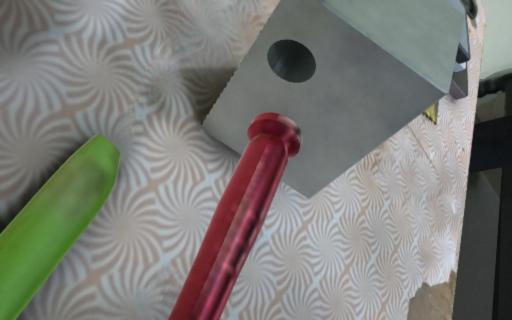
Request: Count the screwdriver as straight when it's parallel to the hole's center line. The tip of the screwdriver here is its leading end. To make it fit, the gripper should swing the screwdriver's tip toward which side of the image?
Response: Right
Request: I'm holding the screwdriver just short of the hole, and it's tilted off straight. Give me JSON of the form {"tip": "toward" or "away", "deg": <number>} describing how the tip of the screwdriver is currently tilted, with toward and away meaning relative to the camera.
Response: {"tip": "away", "deg": 3}
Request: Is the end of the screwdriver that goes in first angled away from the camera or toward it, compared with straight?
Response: away
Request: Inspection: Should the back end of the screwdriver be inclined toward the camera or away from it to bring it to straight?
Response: The back end should be inclined 3° away from the camera.
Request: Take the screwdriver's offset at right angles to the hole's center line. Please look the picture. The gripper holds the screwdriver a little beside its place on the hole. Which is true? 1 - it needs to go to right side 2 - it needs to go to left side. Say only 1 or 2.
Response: 2
